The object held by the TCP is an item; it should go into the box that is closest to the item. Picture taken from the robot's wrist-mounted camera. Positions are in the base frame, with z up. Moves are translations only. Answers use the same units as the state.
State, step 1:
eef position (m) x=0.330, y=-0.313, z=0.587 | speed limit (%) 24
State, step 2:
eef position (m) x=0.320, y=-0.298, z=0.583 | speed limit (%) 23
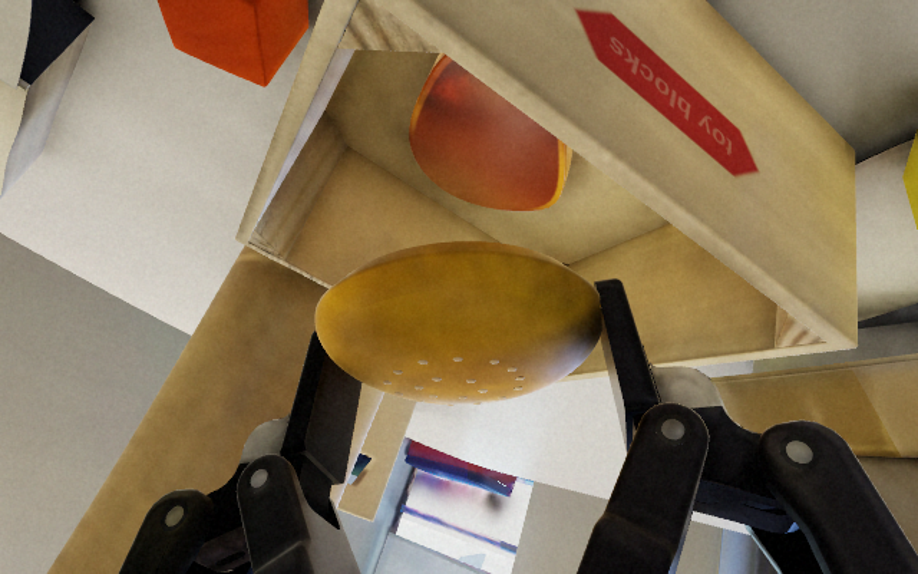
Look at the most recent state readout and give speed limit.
23%
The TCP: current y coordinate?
-0.298
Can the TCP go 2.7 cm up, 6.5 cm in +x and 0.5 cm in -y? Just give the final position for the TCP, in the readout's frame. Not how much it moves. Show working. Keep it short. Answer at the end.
Now at x=0.320, y=-0.298, z=0.583
Move by x=0.065, y=-0.005, z=0.027
x: 0.320 + 0.065 = 0.385
y: -0.298 - 0.005 = -0.303
z: 0.583 + 0.027 = 0.610
Answer: x=0.385, y=-0.303, z=0.610
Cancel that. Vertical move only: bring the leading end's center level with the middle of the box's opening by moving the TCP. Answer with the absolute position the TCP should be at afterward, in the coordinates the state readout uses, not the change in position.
x=0.320, y=-0.298, z=0.569
